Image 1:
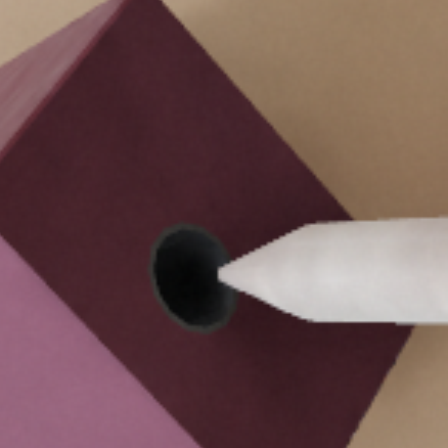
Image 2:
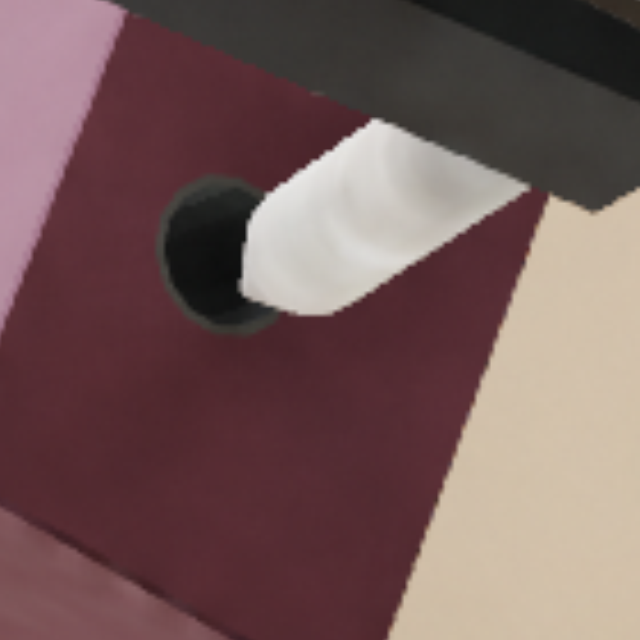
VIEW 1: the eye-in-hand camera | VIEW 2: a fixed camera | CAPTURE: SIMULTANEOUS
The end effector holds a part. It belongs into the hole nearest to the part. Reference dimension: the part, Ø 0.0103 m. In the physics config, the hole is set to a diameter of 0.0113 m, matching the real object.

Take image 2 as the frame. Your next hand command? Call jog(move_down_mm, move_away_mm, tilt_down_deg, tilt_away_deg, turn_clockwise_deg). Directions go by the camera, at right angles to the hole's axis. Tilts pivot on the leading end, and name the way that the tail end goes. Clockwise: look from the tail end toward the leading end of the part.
jog(-3.1, -0.2, 5, 15, 0)
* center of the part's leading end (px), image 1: [220, 274]
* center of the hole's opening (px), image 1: [194, 277]
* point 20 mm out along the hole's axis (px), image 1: [313, 227]
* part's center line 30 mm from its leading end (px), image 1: [397, 271]
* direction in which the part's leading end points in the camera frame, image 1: [-0.56, 0.02, 0.83]
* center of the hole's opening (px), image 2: [227, 255]
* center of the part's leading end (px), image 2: [249, 290]
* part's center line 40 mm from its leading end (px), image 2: [398, 188]
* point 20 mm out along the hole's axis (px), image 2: [363, 204]
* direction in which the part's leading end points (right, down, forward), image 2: [-0.30, 0.19, 0.93]
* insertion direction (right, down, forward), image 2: [-0.54, 0.19, 0.82]
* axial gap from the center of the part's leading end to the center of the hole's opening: 0.9 mm
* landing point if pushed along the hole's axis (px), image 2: [243, 292]
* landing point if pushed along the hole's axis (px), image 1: [215, 276]
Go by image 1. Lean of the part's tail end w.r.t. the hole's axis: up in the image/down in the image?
down
